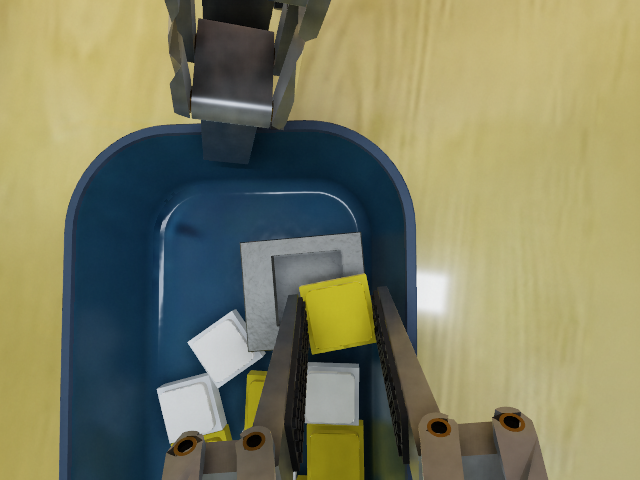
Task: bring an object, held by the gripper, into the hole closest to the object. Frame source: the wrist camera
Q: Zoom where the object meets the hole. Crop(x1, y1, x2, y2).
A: crop(230, 220, 440, 430)
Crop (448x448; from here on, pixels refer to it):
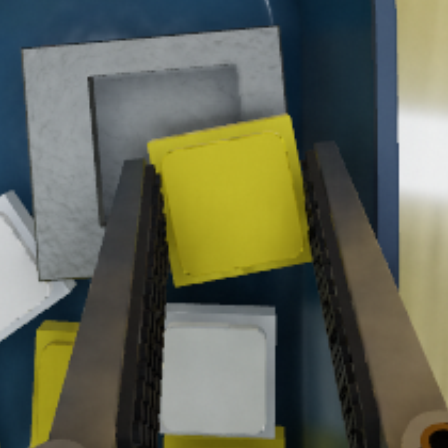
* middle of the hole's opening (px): [168, 145]
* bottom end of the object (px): [232, 195]
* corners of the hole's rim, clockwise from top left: [87, 76], [237, 63], [250, 215], [99, 227]
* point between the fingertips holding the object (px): [233, 199]
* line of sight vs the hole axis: 6°
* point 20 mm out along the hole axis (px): [160, 151]
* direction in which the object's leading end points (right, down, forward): [0.05, 0.04, 1.00]

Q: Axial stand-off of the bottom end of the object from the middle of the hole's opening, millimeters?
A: Can't tell exactly when looking along the axis: probably 6 to 28 mm. A side view would settle it.
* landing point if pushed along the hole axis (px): [233, 188]

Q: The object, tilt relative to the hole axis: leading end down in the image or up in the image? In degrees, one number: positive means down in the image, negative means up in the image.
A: -1

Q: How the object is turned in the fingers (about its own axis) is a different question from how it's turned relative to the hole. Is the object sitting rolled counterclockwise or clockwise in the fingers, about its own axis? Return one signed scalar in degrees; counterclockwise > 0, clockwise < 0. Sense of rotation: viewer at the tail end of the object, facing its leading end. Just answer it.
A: 6

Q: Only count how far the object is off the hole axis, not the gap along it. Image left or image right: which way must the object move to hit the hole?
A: Image left

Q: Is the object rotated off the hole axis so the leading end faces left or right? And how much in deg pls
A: 0°

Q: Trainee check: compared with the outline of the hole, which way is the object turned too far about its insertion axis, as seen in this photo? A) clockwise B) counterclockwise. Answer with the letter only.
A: B

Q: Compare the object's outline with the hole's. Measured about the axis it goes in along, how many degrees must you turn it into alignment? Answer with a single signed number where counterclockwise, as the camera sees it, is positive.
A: -6 degrees

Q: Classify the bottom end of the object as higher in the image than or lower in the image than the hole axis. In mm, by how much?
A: lower, 10.2 mm

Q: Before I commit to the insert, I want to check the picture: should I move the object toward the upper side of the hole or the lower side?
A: Move it toward the upper side in the picture.
